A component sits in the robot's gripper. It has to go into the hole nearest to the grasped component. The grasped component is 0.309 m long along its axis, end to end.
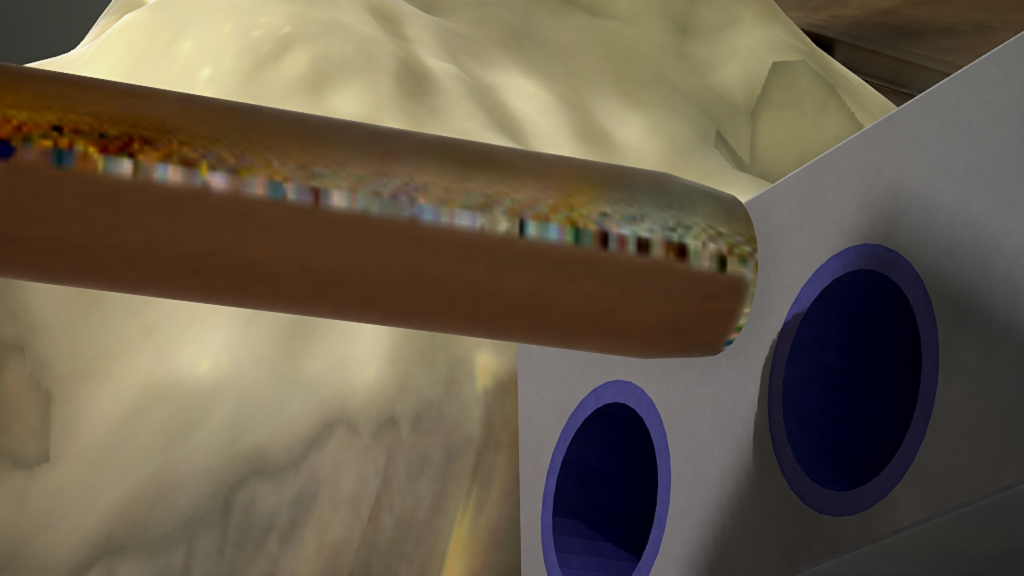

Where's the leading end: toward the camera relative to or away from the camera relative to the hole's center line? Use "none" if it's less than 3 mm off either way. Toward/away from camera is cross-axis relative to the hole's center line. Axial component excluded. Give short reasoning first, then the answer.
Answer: Leading end at (722, 277), hole at (849, 381)
Gap along the axis ≈ 15.5 mm
Pushed straight in, it lands at (808, 295)
Its miss has a component of 56.5 px away from the camera
Scale that way ≈ 3.98 px/mm
Offset = 56.5 / 3.98 = 14.2 mm
=> away

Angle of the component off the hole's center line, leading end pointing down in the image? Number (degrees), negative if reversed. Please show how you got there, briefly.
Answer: Leading end at (722, 277)
50 mm back along its center line: (414, 235)
If it were straight, that would be at (420, 215)
The difference has a component of 20.4 px down in the image
At about 7.3 px/mm, that's 20.4 / 7.3 = 2.8 mm
Its tail end leans asin(2.8 / 50) = 3° that way, so its leading end points up in the image
=> -3

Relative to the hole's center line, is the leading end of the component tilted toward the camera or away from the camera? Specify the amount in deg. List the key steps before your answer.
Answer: If it were straight, the component would be seen about 57° from end-on
It's seen about 58° from end-on
Its tail end leans 58 - 57 = 1° away from the camera, so its leading end points toward the camera
=> toward, 1°
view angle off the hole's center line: 54°
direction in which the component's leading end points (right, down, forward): [0.88, 0.12, 0.46]
